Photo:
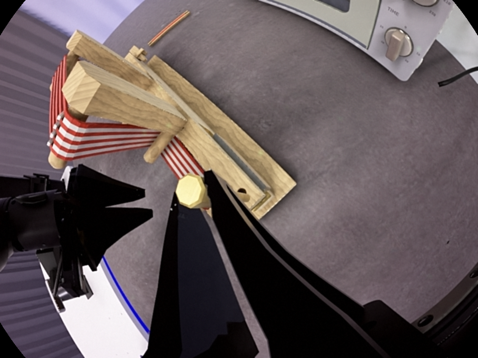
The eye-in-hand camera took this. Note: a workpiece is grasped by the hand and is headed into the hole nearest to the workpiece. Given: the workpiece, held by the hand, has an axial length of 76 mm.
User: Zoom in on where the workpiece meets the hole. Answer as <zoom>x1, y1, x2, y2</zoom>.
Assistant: <zoom>210, 160, 310, 260</zoom>
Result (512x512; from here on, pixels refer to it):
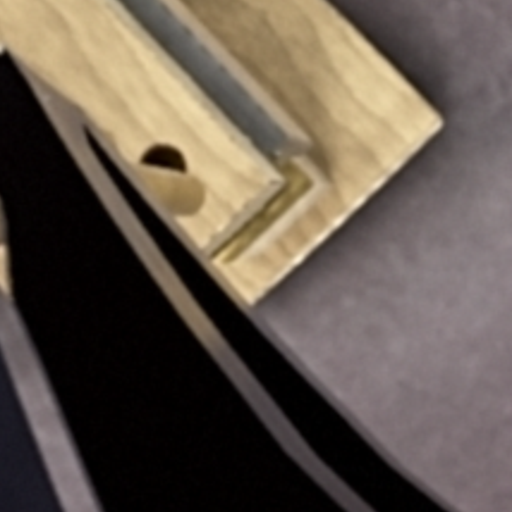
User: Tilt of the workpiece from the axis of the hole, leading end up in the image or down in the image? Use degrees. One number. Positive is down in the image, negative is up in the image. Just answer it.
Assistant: 2
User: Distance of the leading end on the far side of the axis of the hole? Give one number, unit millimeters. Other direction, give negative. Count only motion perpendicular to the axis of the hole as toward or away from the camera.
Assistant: -7.3
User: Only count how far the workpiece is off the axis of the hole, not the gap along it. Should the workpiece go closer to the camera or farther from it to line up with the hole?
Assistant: Farther
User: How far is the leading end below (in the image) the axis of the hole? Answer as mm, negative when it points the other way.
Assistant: 3.9
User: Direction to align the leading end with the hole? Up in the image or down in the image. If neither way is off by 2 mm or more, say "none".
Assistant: Up
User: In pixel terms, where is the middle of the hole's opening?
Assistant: [162, 168]
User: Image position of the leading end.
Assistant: [187, 196]
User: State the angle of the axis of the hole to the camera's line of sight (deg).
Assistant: 18
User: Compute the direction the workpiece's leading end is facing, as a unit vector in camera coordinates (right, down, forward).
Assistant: [0.30, 0.13, 0.95]
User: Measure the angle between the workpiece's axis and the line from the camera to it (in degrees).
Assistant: 15
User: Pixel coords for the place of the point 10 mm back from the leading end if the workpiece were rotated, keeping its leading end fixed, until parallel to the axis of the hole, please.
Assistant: [164, 196]
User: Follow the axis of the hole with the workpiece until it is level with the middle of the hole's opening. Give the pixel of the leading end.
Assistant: [207, 195]
